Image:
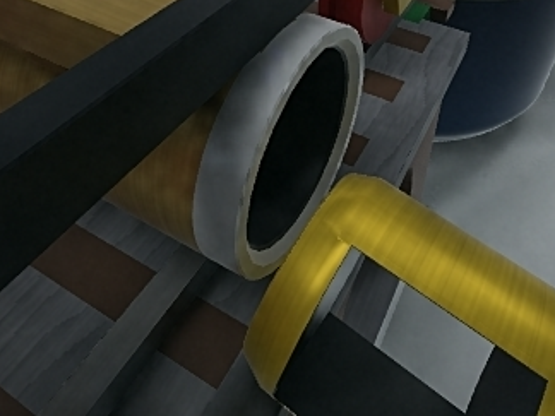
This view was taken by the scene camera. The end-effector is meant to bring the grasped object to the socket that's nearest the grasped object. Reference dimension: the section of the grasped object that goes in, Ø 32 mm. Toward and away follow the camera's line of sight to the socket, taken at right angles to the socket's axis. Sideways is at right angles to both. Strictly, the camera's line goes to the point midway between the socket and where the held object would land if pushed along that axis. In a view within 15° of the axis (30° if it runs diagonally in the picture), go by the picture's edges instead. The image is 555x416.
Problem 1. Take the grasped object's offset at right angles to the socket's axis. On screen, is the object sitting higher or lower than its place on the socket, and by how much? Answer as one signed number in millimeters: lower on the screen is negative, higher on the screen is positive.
-15.0 mm
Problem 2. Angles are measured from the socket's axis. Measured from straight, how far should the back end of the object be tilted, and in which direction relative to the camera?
6°, toward the camera
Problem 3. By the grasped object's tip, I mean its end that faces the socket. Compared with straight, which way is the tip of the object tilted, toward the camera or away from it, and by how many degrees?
Toward the camera, 6°
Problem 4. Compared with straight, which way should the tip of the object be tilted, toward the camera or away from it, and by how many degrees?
Away from the camera, 6°
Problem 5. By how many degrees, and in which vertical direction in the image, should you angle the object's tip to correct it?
8° down
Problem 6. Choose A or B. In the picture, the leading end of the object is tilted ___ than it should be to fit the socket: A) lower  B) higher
B
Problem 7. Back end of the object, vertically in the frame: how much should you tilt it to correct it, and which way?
8°, up
